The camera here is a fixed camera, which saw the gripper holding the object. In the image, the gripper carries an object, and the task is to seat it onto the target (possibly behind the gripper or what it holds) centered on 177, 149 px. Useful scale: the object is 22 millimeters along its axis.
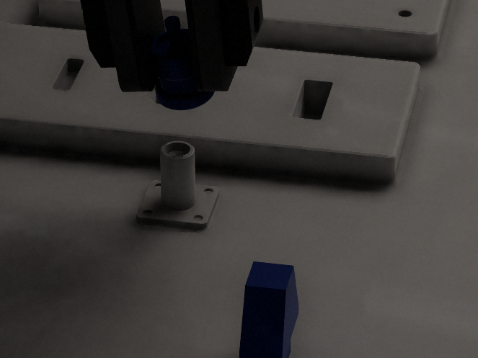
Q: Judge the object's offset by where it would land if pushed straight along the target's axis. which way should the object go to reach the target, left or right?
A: left

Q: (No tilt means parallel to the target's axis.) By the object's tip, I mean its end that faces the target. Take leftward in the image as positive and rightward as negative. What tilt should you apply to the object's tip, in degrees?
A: 8°

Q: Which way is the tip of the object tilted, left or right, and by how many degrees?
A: Right, 8 degrees

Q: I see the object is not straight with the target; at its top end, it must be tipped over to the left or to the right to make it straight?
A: It must be tipped to the right.

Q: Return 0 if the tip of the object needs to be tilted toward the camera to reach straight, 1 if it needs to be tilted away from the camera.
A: 0

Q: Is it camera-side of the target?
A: No.

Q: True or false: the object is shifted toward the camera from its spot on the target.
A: False
